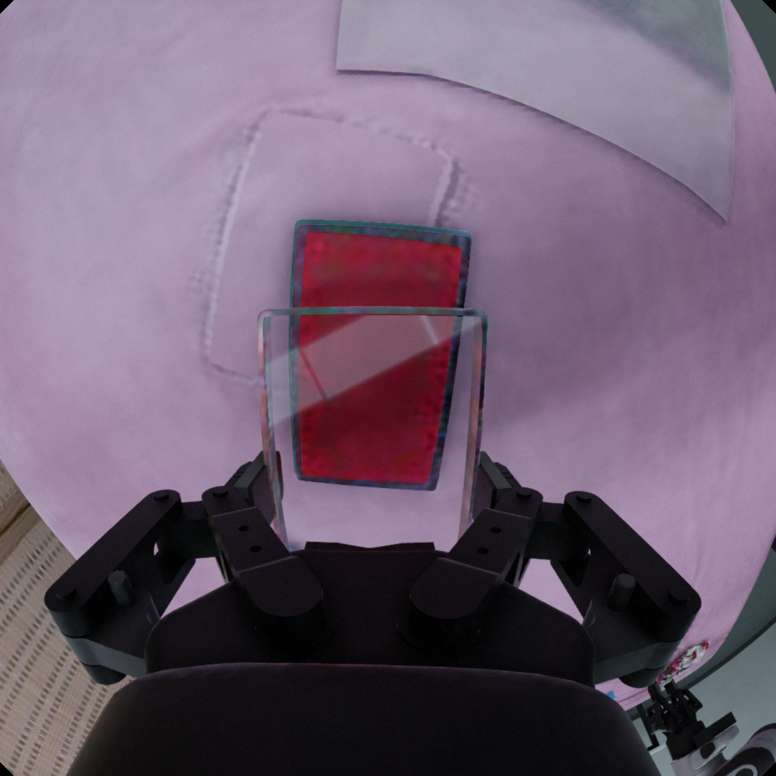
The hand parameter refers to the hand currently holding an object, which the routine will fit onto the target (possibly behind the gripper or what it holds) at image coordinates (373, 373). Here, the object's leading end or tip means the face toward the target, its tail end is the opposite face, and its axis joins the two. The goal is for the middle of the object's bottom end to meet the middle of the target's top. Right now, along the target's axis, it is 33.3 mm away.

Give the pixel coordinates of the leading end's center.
[371, 478]
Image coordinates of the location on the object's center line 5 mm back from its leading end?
[371, 484]
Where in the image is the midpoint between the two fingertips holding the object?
[373, 472]
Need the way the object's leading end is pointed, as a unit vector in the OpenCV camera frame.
[-0.03, -0.23, 0.97]
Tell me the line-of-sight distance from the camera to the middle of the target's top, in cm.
16.0 cm
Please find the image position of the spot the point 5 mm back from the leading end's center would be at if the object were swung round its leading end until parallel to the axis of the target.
[371, 486]
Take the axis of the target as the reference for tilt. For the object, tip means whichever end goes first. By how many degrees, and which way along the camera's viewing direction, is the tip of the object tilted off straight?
8° away from the camera
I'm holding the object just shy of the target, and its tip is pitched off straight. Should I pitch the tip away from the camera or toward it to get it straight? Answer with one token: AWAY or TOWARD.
TOWARD
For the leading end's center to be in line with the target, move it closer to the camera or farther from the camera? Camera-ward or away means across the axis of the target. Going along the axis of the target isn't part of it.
closer
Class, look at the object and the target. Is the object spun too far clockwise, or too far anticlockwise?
anticlockwise
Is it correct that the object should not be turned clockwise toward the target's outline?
No
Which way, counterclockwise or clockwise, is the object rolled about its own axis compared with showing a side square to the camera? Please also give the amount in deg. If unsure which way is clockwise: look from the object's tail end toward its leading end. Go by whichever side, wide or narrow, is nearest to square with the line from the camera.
counterclockwise, 1 degree
